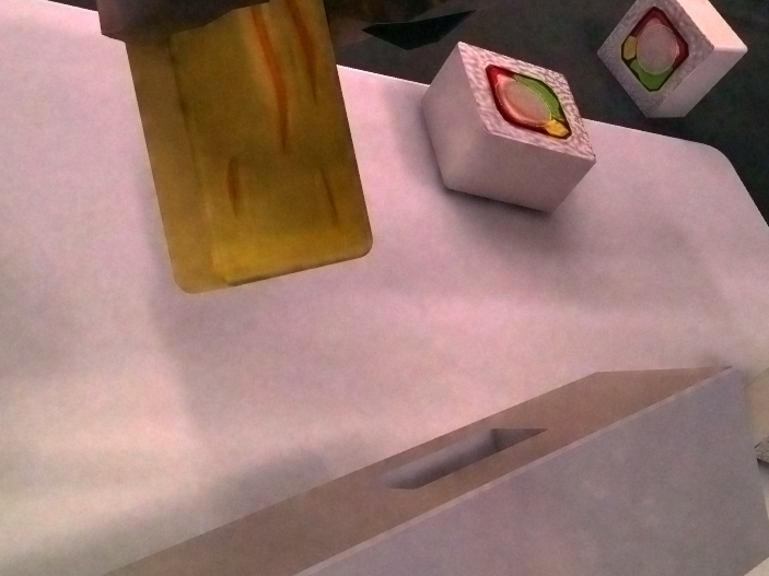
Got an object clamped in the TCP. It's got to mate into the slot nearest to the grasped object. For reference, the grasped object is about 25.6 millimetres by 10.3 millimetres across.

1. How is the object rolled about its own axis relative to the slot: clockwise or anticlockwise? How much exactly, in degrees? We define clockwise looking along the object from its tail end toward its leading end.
clockwise, 1 deg
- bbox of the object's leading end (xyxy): [178, 255, 376, 297]
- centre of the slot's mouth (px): (456, 456)
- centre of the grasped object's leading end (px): (280, 275)
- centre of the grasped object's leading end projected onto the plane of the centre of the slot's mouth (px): (323, 485)

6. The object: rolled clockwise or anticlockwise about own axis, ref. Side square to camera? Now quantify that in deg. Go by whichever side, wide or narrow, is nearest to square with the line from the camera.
anticlockwise, 35 deg

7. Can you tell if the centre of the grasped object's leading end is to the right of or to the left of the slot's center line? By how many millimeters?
left, 17.9 mm

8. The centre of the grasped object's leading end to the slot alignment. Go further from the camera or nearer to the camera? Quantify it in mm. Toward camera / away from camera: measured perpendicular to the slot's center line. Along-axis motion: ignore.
further, 0.1 mm
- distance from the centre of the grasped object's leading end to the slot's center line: 17.9 mm
